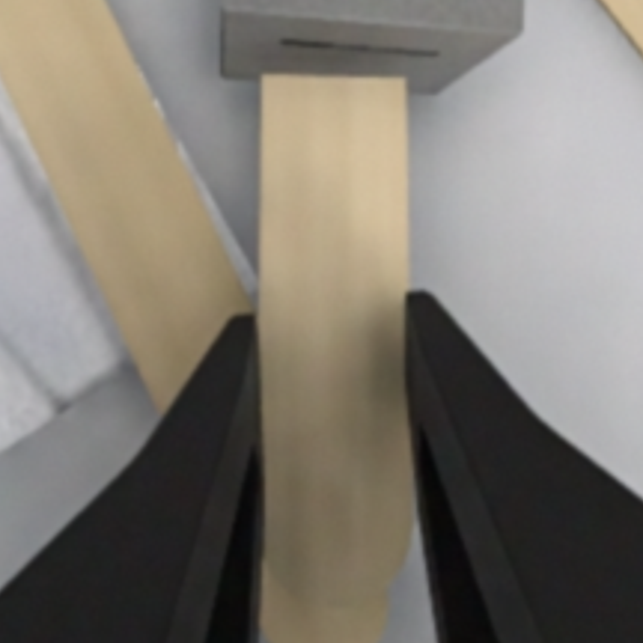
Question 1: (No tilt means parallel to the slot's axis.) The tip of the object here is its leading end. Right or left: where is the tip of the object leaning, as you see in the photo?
left
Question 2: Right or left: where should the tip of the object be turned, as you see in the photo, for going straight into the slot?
right
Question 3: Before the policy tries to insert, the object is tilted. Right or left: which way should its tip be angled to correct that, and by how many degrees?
Right, 4 degrees
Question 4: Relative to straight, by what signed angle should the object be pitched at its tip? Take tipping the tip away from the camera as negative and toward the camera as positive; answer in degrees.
+2°
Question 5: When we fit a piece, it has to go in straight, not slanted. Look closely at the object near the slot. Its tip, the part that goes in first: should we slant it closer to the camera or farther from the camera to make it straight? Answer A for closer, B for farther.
A
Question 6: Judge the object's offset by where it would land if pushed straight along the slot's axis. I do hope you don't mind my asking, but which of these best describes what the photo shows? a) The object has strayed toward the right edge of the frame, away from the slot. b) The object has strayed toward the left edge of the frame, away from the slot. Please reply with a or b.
b
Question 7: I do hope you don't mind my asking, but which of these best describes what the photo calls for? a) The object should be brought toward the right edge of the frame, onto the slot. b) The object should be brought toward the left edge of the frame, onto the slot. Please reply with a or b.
a
